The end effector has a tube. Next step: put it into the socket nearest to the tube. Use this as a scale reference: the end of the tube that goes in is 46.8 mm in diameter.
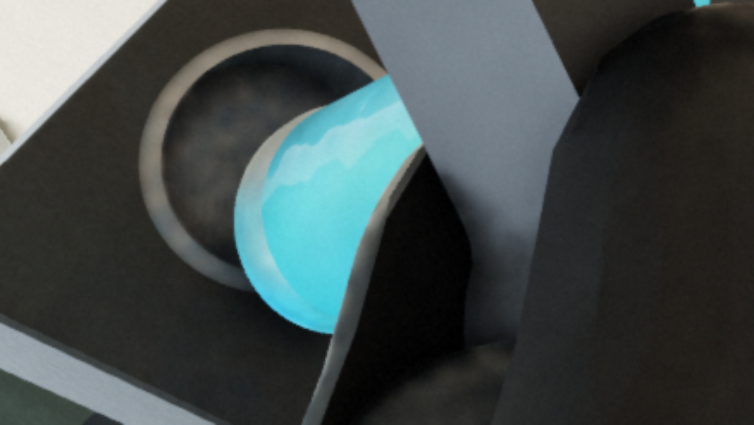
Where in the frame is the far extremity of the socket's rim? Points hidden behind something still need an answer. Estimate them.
[395, 110]

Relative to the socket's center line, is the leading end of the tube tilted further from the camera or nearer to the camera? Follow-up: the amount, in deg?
nearer, 7°

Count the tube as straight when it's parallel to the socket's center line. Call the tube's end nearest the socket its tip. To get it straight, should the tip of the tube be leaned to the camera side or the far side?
Lean it 7° to the far side.

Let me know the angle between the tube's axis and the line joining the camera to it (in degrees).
36°

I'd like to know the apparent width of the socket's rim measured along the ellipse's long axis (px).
245 px

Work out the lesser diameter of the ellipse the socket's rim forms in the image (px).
229 px

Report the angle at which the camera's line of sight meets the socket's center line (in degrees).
28°

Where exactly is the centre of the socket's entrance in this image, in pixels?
[295, 154]

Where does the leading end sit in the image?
[345, 218]

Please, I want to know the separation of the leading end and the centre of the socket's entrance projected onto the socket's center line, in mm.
4.4 mm

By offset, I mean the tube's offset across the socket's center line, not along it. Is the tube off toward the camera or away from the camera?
away from the camera

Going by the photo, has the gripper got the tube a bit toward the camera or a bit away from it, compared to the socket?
A bit away from the camera, 1.1 mm.

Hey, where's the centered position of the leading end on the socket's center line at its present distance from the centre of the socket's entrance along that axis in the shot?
[305, 148]

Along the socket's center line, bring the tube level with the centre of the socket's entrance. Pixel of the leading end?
[334, 222]

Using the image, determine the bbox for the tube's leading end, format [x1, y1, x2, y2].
[229, 111, 439, 334]
